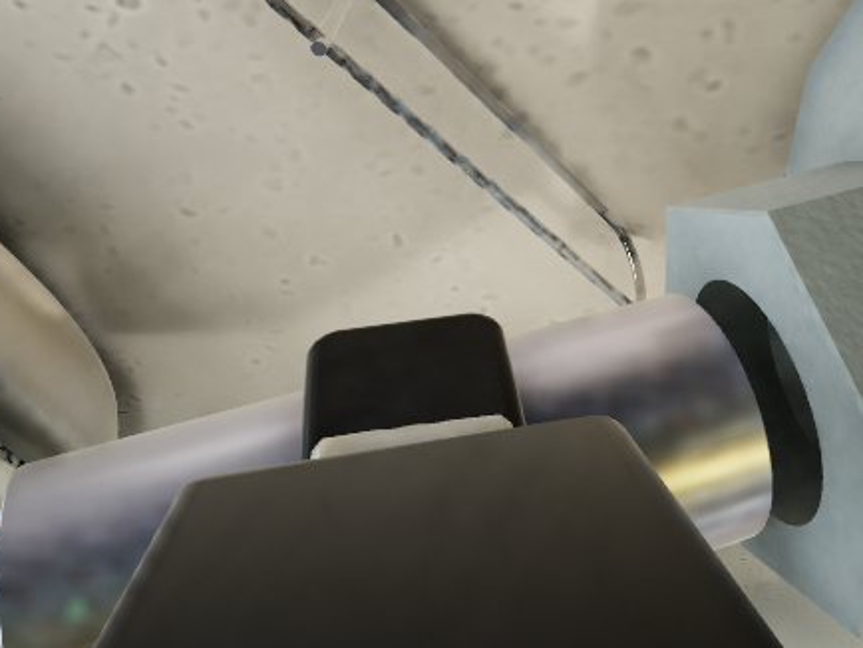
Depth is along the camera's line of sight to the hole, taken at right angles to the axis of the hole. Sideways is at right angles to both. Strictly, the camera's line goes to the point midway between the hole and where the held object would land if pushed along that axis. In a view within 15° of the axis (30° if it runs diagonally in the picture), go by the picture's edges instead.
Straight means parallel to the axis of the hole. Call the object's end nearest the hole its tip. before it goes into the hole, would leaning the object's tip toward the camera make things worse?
no
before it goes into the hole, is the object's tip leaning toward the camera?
no
